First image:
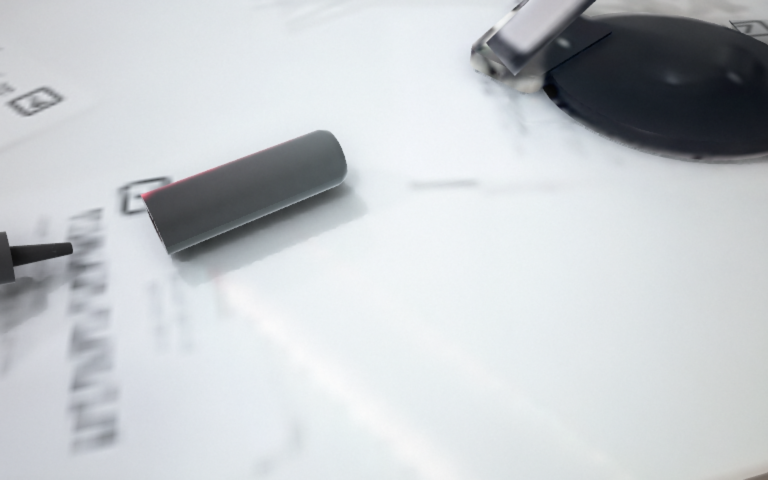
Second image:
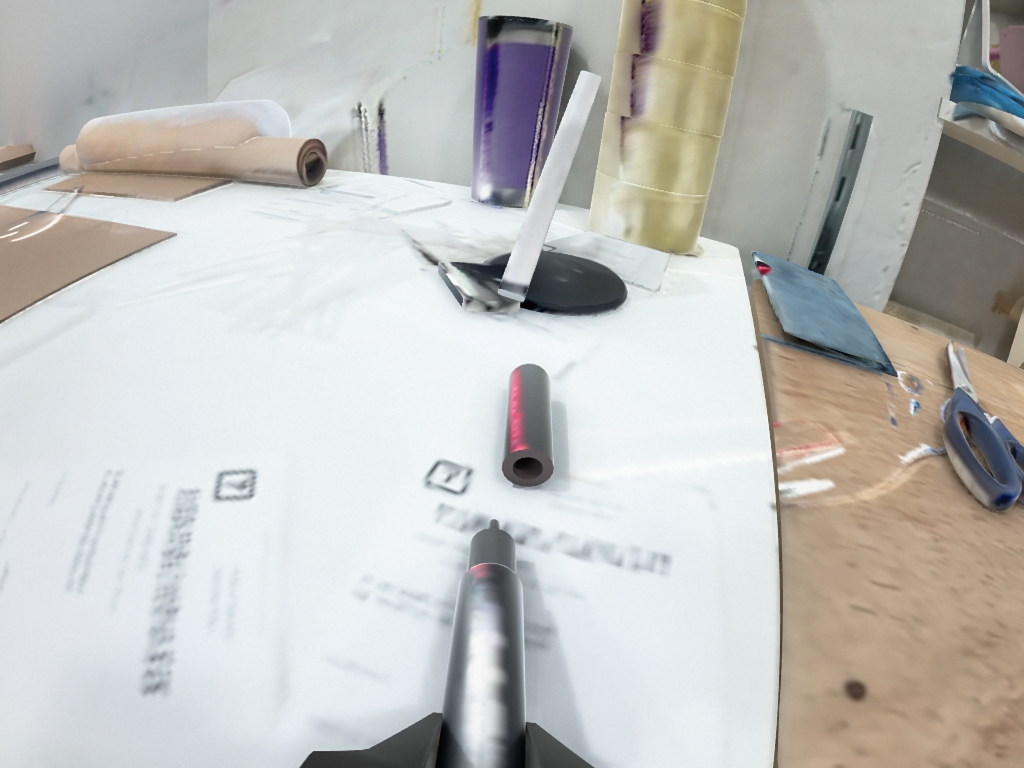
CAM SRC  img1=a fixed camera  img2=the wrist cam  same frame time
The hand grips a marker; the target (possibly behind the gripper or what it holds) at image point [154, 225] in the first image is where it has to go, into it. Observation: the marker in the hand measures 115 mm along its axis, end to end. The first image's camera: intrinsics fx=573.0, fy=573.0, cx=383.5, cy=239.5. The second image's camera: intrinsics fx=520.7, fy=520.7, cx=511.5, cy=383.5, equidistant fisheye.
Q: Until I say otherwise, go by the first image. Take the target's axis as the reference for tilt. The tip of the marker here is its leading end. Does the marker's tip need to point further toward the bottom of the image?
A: No

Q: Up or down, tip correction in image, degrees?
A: Up 14.1°

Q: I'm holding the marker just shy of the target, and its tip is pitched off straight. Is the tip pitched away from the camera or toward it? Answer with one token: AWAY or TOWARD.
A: AWAY

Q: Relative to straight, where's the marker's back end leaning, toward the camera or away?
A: It's leaning toward the camera.

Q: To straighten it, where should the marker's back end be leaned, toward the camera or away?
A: It should be leaned away from the camera.

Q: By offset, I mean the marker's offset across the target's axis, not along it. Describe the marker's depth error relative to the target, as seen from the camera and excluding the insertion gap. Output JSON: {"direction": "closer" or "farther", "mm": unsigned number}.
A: {"direction": "farther", "mm": 9.4}

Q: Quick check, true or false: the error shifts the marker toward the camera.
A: False

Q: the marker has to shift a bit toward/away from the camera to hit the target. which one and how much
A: toward, 9.4 mm

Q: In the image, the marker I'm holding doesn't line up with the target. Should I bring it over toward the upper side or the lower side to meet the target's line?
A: lower

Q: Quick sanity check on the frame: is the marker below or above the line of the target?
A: Above

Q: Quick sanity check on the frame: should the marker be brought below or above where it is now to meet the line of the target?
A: Below
